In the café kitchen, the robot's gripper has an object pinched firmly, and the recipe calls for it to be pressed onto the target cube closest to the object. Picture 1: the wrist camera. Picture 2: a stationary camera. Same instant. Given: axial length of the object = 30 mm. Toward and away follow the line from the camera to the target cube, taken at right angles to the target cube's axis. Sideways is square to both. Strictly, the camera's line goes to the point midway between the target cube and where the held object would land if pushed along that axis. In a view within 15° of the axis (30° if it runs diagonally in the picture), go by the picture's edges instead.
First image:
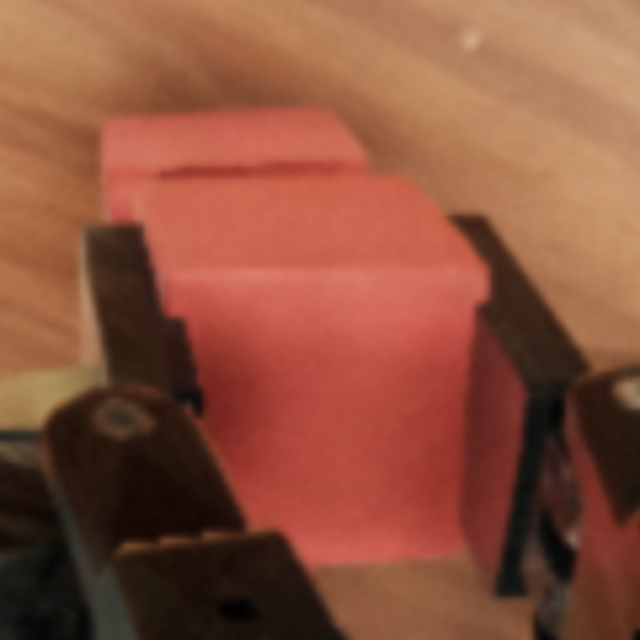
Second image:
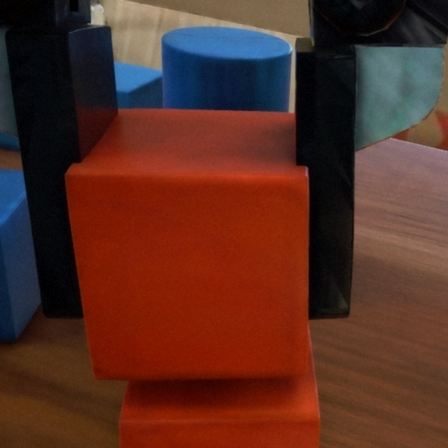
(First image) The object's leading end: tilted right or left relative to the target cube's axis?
Left

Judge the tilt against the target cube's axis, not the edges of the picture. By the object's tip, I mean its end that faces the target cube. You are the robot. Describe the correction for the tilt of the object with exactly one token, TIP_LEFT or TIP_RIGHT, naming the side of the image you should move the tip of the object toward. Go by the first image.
TIP_RIGHT

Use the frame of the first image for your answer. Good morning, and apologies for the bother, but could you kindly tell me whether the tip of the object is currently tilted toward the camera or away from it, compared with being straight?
Toward

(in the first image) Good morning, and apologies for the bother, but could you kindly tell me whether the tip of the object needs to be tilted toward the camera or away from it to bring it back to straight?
Away

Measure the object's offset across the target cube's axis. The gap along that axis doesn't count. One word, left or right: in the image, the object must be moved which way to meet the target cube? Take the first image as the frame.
left

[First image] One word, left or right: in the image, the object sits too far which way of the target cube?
right

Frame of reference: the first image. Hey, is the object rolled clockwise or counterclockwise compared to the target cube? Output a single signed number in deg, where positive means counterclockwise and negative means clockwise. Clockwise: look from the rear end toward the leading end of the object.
-3

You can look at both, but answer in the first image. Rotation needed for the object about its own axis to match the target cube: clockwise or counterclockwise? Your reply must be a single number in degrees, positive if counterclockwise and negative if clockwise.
3

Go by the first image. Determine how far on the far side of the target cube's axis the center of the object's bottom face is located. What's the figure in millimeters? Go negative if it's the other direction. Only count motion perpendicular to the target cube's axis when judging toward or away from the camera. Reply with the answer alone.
0

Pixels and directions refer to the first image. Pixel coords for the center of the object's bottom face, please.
(267, 307)

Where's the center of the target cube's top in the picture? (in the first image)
(243, 296)

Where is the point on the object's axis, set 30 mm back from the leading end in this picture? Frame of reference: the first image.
(323, 419)

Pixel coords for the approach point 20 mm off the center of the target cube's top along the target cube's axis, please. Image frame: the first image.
(263, 354)

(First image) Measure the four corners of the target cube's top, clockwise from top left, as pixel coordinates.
(104, 171), (370, 153), (374, 414), (119, 432)

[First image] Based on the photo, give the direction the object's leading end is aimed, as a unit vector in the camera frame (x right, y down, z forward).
[0.01, -0.22, 0.98]

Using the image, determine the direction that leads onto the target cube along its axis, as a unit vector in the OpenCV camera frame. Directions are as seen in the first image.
[0.07, -0.18, 0.98]

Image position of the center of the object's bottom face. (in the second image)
(213, 325)

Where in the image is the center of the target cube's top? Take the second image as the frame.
(225, 358)

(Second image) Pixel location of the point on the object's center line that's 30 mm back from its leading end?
(202, 140)

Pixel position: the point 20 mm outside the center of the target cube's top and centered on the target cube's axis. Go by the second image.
(226, 250)

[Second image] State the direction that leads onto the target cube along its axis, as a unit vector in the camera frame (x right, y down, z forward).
[-0.12, 0.87, 0.48]

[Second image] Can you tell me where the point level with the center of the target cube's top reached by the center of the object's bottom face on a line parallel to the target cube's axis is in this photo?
(212, 361)

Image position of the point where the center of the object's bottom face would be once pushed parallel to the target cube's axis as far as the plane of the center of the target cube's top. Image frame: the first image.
(260, 288)

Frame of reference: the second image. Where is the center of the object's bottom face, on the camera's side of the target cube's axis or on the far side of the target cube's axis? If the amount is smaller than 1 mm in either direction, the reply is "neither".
neither

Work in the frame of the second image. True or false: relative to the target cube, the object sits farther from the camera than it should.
False

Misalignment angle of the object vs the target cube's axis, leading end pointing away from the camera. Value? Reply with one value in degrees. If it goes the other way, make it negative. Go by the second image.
-3
